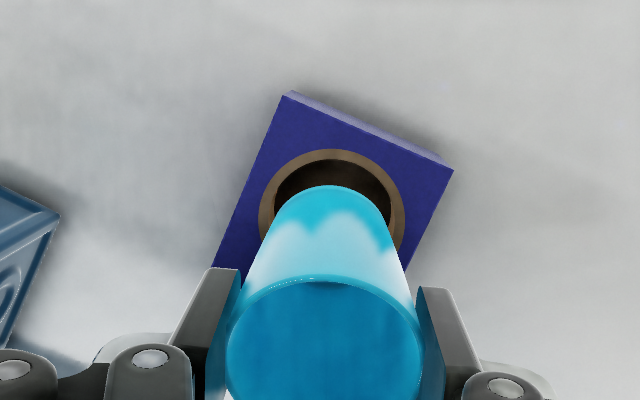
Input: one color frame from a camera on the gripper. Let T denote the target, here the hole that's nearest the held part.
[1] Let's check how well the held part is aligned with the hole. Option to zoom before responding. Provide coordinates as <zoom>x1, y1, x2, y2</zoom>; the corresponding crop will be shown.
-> <zoom>190, 90, 500, 400</zoom>
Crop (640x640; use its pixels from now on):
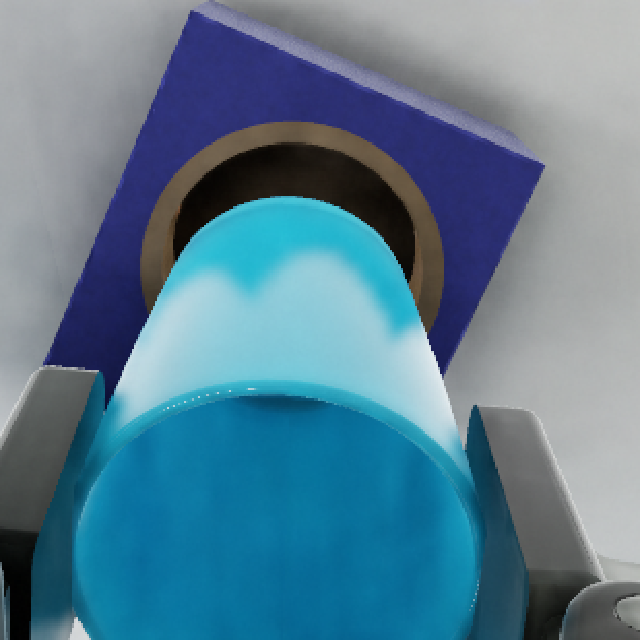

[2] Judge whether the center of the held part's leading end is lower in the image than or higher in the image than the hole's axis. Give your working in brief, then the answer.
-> Leading end at (287, 303), hole at (291, 272)
Gap along the axis ≈ 7.9 mm
Pushed straight in, it lands at (289, 288)
Its miss has a component of 16.5 px down in the image
Scale that way ≈ 7.25 px/mm
Offset = 16.5 / 7.25 = 2.3 mm
Answer: lower

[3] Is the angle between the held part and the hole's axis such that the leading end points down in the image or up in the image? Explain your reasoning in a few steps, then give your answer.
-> Leading end at (287, 303)
50 mm back along its center line: (275, 546)
If it were straight, that would be at (274, 440)
The difference has a component of 110.9 px down in the image
At about 9.97 px/mm, that's 110.9 / 9.97 = 11.1 mm
Its rear end leans asin(11.1 / 50) = 13° that way, so its leading end points up in the image
Answer: up

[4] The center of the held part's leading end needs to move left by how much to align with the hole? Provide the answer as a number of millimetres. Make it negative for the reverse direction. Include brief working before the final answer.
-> Leading end at (287, 303), hole at (291, 272)
Gap along the axis ≈ 7.9 mm
Pushed straight in, it lands at (289, 288)
Its miss has a component of 2.3 px left
Scale that way ≈ 7.46 px/mm
Offset = 2.3 / 7.46 = 0.3 mm
Answer: -0.3

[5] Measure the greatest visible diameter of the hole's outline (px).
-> 261

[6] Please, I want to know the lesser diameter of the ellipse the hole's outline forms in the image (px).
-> 252

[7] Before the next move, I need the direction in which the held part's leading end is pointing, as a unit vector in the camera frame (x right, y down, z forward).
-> [0.04, -0.41, 0.91]

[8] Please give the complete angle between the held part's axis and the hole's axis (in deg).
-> 13
